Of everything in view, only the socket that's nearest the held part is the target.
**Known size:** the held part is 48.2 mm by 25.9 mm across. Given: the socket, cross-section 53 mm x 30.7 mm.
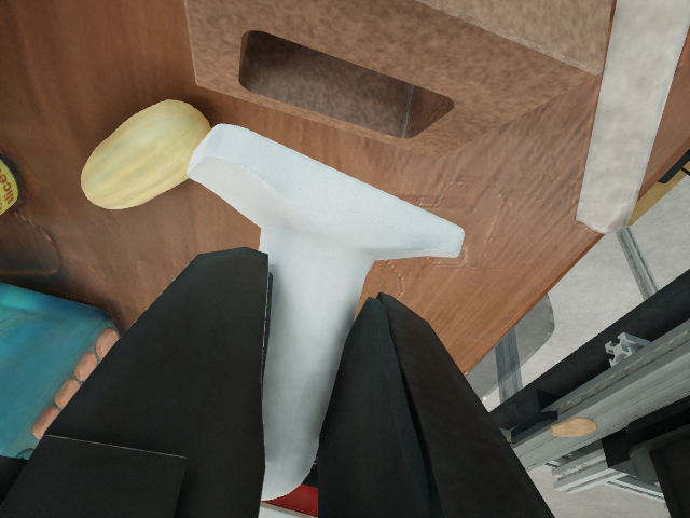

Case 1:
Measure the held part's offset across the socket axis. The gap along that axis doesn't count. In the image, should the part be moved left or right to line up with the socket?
Left
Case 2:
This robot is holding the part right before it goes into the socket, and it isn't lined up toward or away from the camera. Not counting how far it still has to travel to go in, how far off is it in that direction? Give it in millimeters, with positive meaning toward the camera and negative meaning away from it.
+29 mm
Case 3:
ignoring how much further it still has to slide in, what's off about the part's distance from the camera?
it's too close
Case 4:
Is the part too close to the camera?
Yes.
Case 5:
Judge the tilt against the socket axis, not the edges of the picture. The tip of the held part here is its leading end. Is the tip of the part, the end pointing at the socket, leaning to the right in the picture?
Yes
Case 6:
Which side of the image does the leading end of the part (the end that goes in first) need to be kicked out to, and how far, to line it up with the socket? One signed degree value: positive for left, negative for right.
5°
